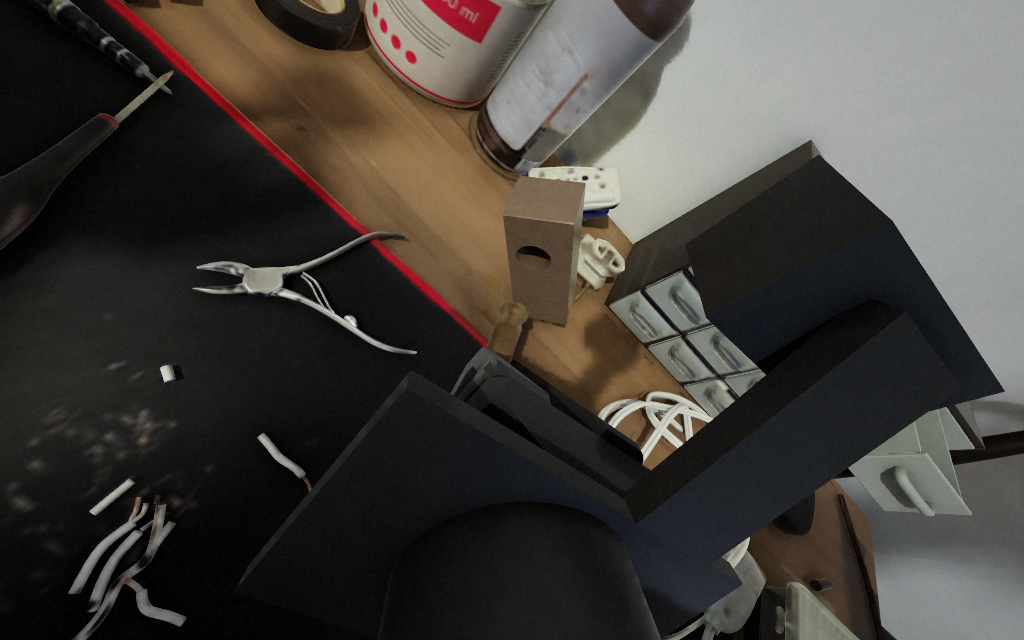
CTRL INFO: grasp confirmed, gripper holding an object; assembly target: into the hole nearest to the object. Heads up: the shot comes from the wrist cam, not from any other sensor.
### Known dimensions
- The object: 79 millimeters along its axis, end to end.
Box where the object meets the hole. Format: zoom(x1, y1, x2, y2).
zoom(450, 230, 630, 410)
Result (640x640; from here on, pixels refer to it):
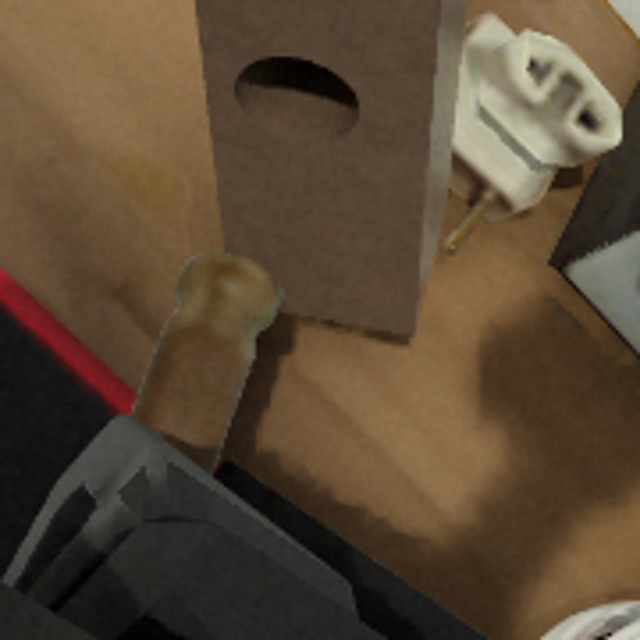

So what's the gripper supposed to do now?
Move the object 2.6 mm towards the camera. Then slide it straight in.
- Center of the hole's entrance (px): (296, 101)
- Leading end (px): (234, 276)
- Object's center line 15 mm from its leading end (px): (206, 359)
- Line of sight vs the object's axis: 55°
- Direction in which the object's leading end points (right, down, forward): [0.27, -0.80, 0.54]
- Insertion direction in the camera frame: [0.27, -0.80, 0.53]
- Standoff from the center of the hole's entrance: 34.0 mm
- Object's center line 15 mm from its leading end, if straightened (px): (206, 360)
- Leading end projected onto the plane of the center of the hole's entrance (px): (291, 111)
